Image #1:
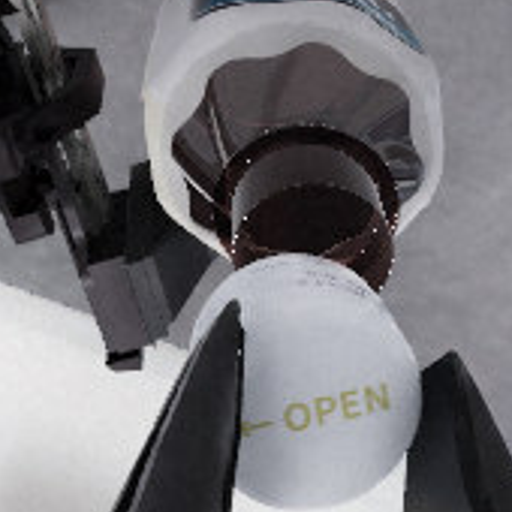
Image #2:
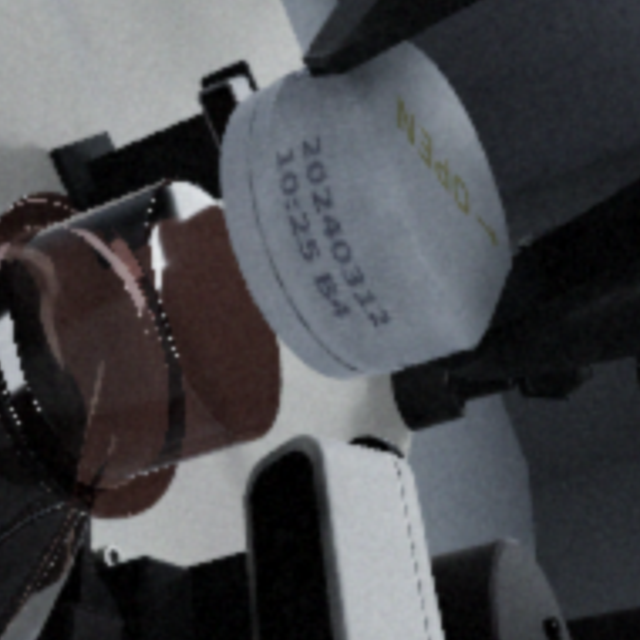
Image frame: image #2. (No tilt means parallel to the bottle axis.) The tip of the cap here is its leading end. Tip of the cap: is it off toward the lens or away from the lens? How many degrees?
Away from the lens, 12.4°
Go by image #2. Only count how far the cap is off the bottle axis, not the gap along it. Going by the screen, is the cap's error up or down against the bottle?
The error is up on the screen.
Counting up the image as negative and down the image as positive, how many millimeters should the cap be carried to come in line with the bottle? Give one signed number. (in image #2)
+3.6 mm
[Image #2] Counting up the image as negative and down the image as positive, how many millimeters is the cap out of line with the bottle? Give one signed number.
-3.6 mm
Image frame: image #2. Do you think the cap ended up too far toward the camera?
No
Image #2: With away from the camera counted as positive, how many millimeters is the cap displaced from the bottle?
11.4 mm
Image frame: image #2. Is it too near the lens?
No
